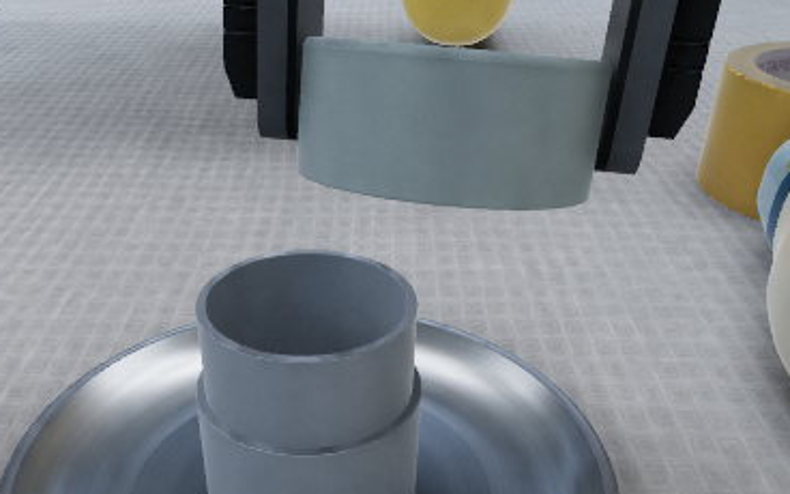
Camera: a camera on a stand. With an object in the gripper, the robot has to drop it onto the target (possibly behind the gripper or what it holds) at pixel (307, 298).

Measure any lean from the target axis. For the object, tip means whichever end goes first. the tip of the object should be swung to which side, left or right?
right

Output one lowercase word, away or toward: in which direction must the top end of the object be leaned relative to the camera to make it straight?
toward

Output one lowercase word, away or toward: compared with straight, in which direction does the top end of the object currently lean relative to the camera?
away

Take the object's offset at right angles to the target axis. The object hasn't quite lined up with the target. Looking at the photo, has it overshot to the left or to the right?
It has overshot to the right.

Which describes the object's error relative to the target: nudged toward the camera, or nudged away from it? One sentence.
It's nudged toward the camera.

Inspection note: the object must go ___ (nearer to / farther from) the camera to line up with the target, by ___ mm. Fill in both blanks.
Farther from, 5.7 mm
